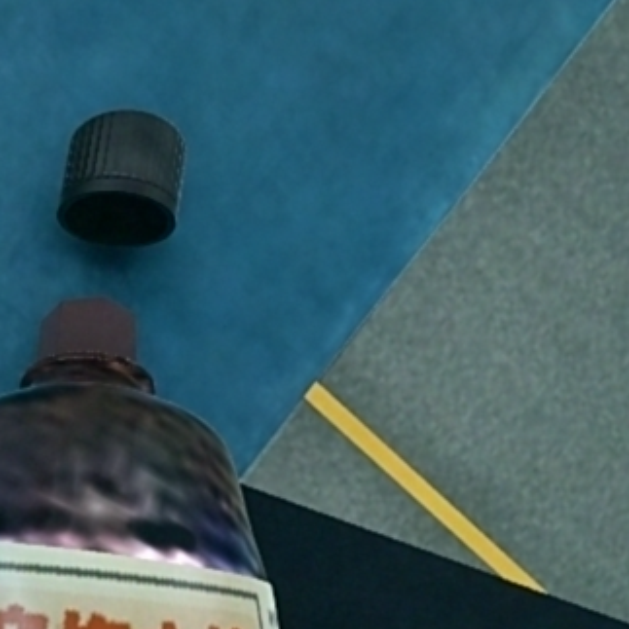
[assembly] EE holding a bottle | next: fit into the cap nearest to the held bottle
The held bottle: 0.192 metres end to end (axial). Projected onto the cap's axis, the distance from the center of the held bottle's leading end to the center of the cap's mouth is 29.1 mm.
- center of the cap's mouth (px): (115, 222)
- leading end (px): (88, 330)
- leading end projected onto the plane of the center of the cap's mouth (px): (105, 218)
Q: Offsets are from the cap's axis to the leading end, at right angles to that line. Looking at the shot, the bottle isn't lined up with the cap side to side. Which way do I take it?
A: Right
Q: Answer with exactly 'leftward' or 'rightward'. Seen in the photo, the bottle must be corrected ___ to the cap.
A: rightward
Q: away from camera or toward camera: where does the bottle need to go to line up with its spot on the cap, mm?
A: away from camera, 2 mm
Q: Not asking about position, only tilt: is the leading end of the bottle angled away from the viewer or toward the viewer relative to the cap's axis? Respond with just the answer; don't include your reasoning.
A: away
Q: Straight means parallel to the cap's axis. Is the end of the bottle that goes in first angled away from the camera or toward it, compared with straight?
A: away
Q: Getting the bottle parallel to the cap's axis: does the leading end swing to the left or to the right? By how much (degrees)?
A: right, 5°
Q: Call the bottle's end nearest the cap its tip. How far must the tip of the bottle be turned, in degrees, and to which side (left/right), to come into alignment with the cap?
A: 5 degrees, right
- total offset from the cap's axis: 3 mm
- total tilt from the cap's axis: 27°
